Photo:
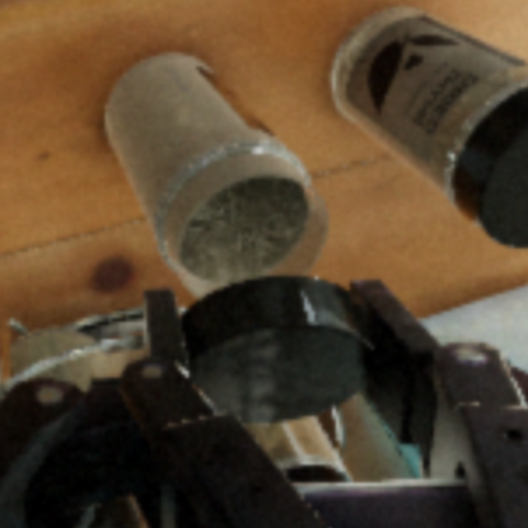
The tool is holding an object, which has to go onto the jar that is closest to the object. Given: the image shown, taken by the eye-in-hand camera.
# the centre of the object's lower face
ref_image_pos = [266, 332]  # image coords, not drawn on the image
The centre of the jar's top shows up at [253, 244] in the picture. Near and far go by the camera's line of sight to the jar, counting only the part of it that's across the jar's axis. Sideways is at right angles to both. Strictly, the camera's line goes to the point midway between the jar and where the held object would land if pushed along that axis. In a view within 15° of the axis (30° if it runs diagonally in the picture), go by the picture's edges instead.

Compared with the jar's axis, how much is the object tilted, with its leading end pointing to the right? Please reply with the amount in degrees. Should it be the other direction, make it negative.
17

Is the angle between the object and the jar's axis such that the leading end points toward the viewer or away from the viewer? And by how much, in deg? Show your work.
Leading end at [266, 332]
10 mm back along its center line: [273, 370]
If it were straight, that would be at [283, 361]
The difference has a component of 4.9 px away from the viewer
At about 3.07 px/mm, that's 4.9 / 3.07 = 1.6 mm
Its back end leans asin(1.6 / 10) = 9° that way, so its leading end points toward the viewer
Final answer: toward, 9°

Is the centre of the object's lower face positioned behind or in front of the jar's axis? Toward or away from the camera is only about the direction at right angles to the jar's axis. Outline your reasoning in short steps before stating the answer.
Leading end at [266, 332], jar at [253, 244]
Gap along the axis ≈ 20.7 mm
Pushed straight on, it lands at [236, 281]
Its miss has a component of 23.2 px away from the viewer
Scale that way ≈ 3.03 px/mm
Offset = 23.2 / 3.03 = 7.7 mm
Final answer: behind
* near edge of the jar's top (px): [218, 186]
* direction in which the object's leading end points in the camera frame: [-0.02, -0.78, 0.63]
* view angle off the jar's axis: 39°
